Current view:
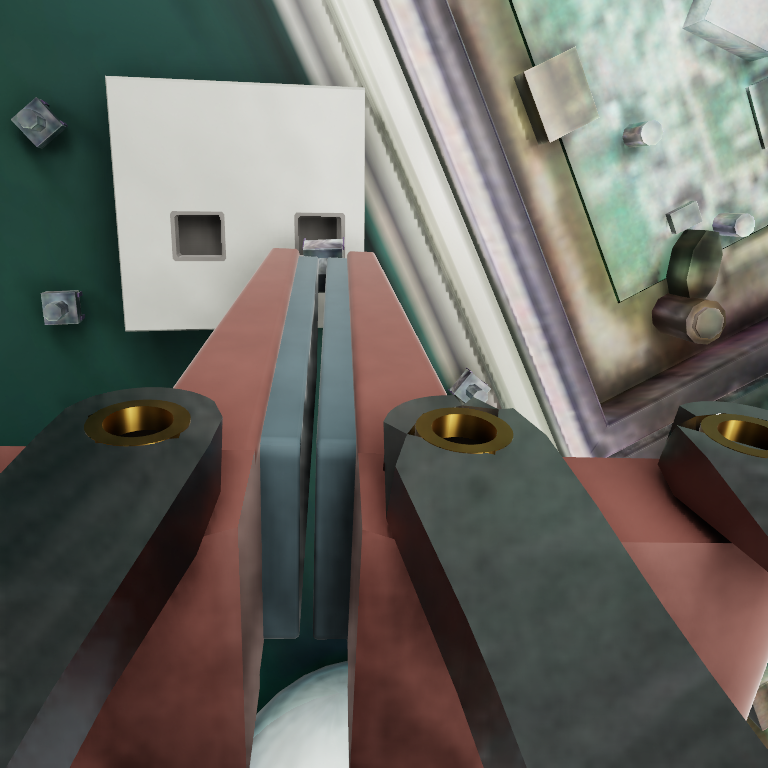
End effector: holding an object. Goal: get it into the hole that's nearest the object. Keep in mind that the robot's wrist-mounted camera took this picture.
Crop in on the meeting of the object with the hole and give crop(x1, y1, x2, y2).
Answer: crop(270, 170, 390, 290)
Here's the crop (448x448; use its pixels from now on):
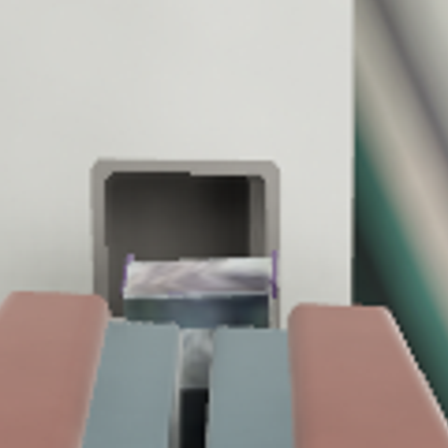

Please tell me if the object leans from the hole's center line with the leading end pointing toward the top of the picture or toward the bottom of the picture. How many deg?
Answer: 22° up

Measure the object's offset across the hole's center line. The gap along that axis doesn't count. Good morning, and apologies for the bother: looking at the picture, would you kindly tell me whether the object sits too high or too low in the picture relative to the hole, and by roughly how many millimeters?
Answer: Too low, by 2 mm

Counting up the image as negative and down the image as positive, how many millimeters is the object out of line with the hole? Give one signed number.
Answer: +2 mm

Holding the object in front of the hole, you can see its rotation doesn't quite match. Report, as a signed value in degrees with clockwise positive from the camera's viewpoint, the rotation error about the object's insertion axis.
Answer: -4 degrees

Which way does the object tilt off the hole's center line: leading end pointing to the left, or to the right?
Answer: Right

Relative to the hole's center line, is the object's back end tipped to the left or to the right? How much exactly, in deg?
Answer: 9° left

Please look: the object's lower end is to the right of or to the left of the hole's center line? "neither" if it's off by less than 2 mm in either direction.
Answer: neither
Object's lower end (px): (206, 309)
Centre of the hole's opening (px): (187, 250)
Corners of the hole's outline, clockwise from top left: (105, 172), (266, 174), (266, 326), (107, 326)
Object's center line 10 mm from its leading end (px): (195, 417)
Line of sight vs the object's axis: 26°
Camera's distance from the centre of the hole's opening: 12.3 cm
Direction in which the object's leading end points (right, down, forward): [-0.02, -0.59, 0.81]
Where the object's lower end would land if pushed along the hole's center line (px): (188, 299)
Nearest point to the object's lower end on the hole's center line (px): (204, 257)
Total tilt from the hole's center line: 24°
